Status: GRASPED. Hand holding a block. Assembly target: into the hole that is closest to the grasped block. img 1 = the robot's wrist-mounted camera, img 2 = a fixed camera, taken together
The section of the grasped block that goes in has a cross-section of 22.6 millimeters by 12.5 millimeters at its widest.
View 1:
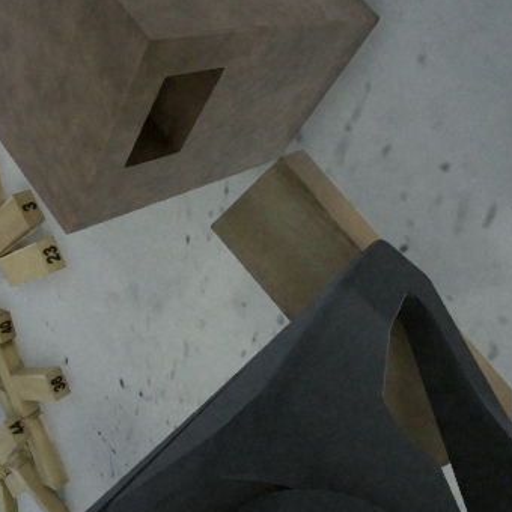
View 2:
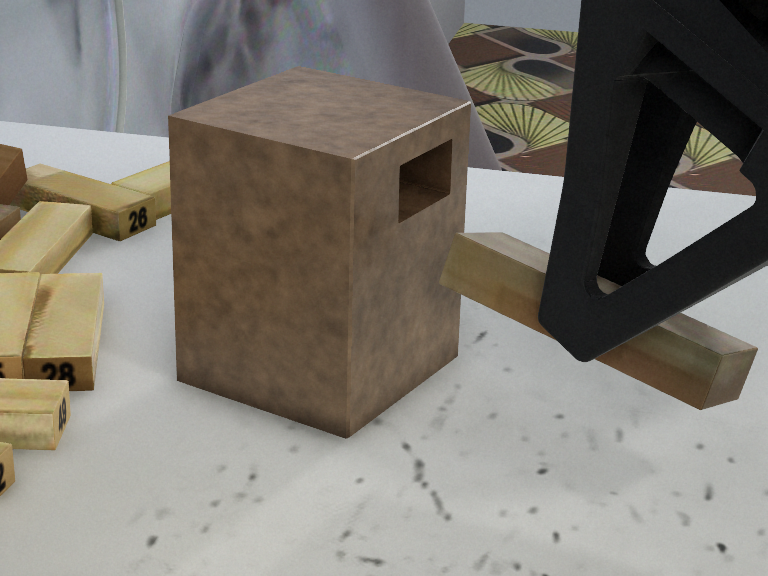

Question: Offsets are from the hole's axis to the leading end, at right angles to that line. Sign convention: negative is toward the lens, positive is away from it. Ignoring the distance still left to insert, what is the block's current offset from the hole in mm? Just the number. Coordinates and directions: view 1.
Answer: 14.1

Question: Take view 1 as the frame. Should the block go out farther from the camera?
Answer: No

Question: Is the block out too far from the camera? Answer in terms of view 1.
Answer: Yes

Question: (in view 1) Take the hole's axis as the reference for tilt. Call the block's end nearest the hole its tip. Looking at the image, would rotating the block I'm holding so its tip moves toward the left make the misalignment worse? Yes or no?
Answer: Yes

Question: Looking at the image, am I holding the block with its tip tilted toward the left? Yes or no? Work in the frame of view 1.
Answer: Yes

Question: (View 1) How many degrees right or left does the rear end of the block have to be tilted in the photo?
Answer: 2° left.

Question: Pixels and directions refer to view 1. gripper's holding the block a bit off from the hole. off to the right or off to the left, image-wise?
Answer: to the right

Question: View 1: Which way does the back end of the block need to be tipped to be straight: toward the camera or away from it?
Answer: The back end needs to be tipped toward the camera.

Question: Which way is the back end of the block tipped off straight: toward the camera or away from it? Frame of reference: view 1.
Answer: The back end is tipped away from the camera.

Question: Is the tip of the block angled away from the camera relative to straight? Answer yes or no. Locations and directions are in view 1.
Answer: no
